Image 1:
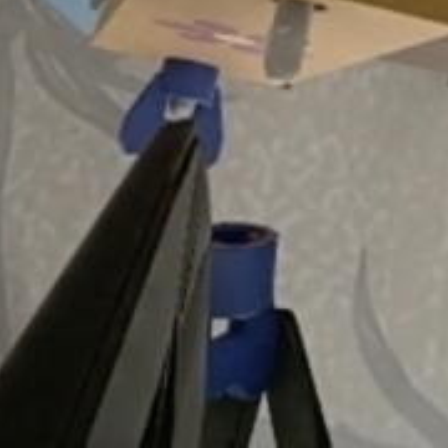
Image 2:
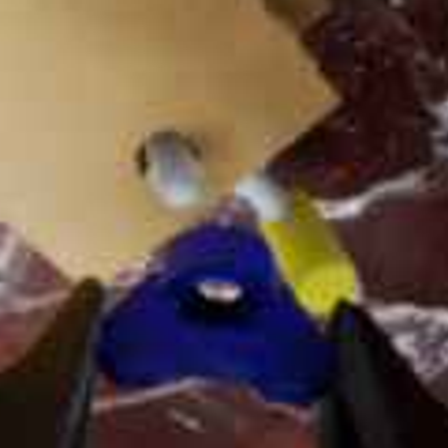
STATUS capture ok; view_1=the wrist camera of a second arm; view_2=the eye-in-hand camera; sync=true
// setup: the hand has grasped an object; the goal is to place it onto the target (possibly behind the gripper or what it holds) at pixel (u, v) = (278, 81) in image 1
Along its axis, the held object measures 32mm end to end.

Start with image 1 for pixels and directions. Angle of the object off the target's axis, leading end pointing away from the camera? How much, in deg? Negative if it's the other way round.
-13
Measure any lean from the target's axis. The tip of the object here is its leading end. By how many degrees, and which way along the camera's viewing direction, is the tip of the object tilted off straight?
13° toward the camera
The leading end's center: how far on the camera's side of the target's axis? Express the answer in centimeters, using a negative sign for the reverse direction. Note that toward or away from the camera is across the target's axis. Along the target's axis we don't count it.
-0.31
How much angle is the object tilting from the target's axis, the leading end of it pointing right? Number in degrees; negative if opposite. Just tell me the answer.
-9
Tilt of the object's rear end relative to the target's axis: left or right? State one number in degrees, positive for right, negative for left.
9
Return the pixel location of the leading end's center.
(230, 233)
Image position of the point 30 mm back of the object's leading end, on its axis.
(212, 407)
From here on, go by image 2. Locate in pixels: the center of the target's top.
(184, 197)
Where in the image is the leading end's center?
(217, 269)
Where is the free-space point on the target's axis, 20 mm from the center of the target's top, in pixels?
(207, 254)
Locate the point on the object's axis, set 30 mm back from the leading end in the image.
(213, 381)
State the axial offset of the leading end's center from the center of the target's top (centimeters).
2.98 cm
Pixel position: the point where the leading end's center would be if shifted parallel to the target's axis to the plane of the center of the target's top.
(182, 180)
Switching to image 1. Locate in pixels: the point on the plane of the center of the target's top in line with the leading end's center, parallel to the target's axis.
(266, 80)
